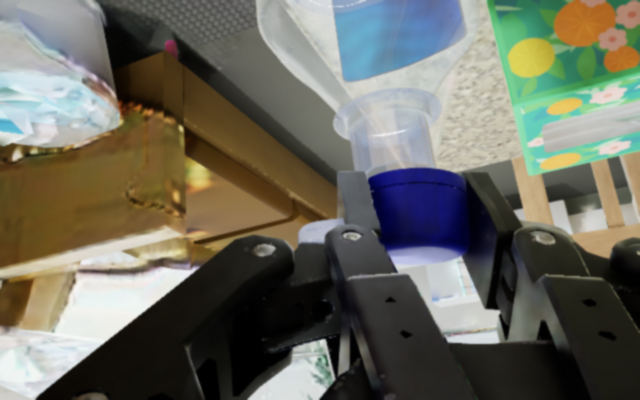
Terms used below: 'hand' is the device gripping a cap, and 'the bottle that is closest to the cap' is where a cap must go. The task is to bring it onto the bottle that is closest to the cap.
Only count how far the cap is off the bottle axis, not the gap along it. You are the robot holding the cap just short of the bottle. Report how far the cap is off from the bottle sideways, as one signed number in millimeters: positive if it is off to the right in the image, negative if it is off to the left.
+4 mm
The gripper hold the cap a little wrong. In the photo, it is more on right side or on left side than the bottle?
Right side
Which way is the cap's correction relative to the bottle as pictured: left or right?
Left
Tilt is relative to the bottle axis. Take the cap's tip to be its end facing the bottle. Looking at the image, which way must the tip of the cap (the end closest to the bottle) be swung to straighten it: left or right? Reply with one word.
left
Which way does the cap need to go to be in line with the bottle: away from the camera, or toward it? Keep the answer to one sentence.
It needs to go away from the camera.
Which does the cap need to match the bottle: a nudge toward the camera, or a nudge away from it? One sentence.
It needs a nudge away from the camera.
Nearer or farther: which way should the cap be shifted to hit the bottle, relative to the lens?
Farther
